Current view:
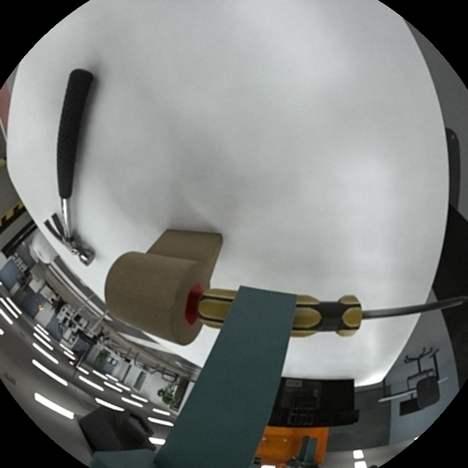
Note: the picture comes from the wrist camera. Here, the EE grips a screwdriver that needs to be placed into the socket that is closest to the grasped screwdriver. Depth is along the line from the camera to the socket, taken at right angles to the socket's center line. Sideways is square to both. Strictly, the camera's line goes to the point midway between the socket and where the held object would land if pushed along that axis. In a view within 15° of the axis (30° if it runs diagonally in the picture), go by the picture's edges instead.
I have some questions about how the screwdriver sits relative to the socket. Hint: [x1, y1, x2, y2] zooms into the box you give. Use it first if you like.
[160, 200, 370, 410]
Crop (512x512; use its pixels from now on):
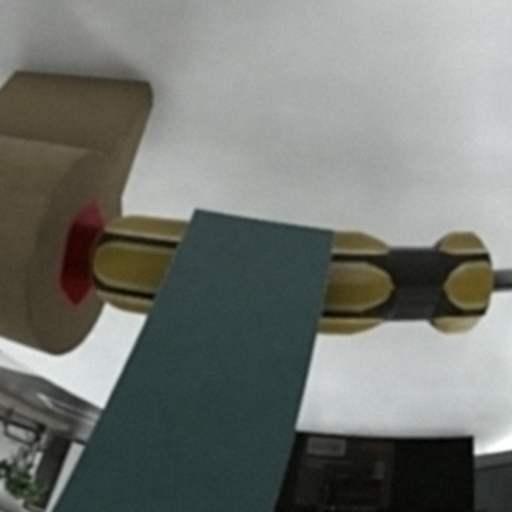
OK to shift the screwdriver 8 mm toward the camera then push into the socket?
No. That move goes the wrong way. Tilt the screwdriver's back end 2° down in the image, pivoting on its leading end. Move the screwdriver 8 mm away from the camera. Then push it straight in.
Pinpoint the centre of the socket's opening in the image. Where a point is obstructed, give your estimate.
(84, 255)
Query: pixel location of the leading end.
(95, 257)
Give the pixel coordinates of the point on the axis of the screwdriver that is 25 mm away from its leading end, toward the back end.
(212, 274)
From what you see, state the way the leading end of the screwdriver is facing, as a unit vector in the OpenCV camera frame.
[-0.97, -0.03, 0.25]
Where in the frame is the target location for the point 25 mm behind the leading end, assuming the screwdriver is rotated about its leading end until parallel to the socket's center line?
(211, 279)
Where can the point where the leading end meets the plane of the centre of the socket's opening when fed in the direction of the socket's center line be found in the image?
(72, 252)
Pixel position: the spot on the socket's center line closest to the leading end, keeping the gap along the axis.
(107, 260)
